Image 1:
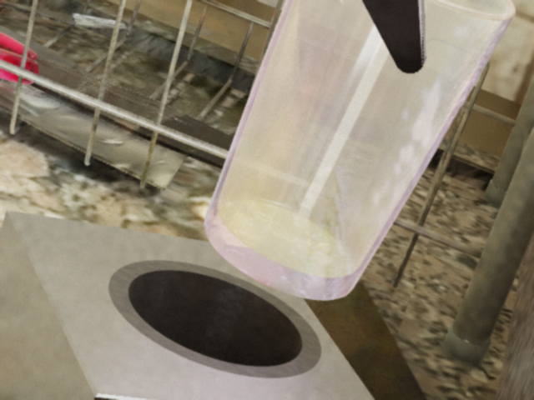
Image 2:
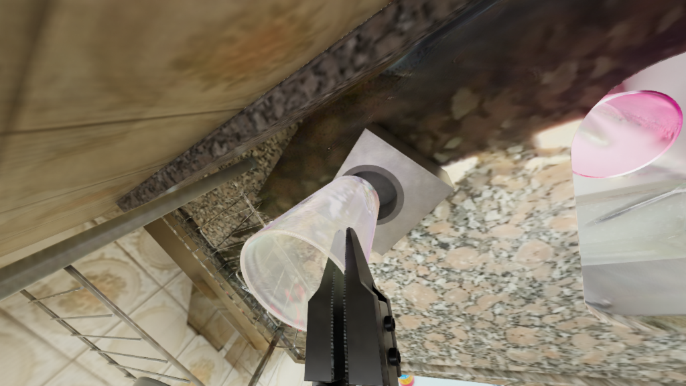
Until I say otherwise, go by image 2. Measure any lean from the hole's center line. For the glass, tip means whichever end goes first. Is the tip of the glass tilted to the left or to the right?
The tip is tilted to the right.
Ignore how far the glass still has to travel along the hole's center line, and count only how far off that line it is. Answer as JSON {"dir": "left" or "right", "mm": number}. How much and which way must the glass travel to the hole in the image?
{"dir": "right", "mm": 14.1}
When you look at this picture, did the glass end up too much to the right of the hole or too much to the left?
left
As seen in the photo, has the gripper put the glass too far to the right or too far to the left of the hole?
It has put it too far to the left.
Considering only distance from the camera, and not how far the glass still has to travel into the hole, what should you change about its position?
Move it farther from the camera
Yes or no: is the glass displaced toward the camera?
Yes
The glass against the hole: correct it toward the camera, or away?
away
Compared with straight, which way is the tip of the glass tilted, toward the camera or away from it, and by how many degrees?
Away from the camera, 3.0°
